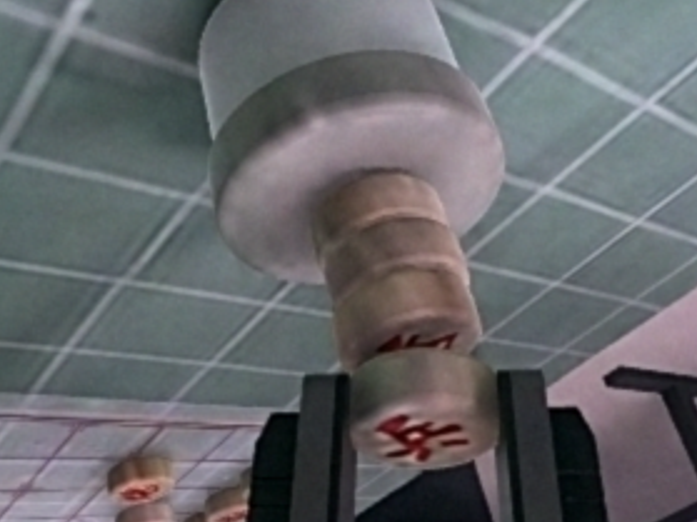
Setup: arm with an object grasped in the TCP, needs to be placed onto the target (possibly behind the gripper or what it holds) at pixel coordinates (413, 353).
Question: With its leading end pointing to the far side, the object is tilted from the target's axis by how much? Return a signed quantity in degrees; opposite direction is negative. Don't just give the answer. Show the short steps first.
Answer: If it were straight, the object would be seen about 67° from end-on
It's seen about 61° from end-on
Its back end leans 67 - 61 = 6° to the near side, so its leading end points to the far side
Answer: +6
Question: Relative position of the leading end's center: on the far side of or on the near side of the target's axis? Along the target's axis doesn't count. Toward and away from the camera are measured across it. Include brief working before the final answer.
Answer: Leading end at (423, 383), target at (413, 353)
Gap along the axis ≈ 6.8 mm
Pushed straight on, it lands at (412, 347)
Its miss has a component of 6.2 px to the near side
Scale that way ≈ 2.5 px/mm
Offset = 6.2 / 2.5 = 2.5 mm
Answer: near side
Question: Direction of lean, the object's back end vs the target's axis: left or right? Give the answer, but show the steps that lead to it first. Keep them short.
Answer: Leading end at (423, 383)
10 mm back along its center line: (424, 439)
If it were straight, that would be at (440, 439)
The difference has a component of 14.9 px left
At about 6.33 px/mm, that's 14.9 / 6.33 = 2.4 mm
Its back end leans asin(2.4 / 10) = 14° that way, so its leading end points right
Answer: left
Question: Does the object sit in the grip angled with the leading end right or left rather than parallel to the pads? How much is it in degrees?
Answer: 0 deg
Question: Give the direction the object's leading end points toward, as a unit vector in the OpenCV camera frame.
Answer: [-0.01, -0.80, 0.60]
